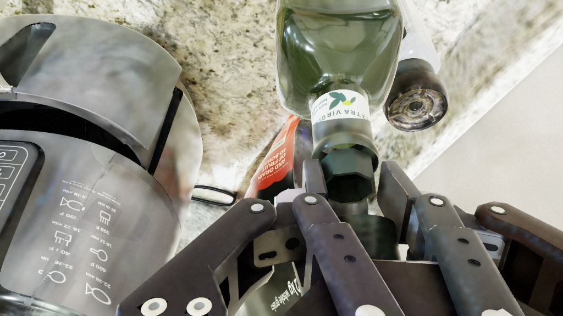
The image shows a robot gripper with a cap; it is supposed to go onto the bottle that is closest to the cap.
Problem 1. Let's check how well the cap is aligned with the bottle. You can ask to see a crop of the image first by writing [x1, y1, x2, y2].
[310, 140, 430, 260]
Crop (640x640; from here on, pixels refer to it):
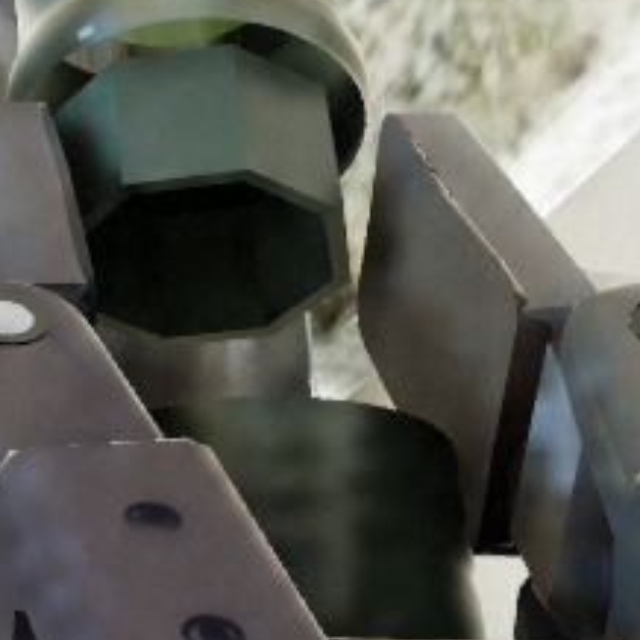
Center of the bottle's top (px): (202, 263)
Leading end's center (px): (248, 469)
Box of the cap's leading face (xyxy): [45, 395, 456, 530]
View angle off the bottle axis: 55 deg
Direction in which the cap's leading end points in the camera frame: [0.01, -0.87, 0.50]
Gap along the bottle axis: 19.6 mm
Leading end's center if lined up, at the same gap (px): (224, 469)
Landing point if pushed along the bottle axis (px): (224, 262)
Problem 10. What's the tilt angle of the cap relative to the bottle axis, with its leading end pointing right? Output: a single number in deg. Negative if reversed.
+1
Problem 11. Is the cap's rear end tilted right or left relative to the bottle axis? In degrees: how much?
Left, 1 deg
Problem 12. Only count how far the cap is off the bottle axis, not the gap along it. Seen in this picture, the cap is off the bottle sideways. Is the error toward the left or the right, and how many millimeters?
Toward the right, 1.8 mm
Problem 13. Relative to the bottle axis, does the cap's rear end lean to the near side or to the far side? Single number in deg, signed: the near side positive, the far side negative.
-11
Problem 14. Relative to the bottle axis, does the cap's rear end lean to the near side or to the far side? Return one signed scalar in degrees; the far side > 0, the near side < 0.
+11
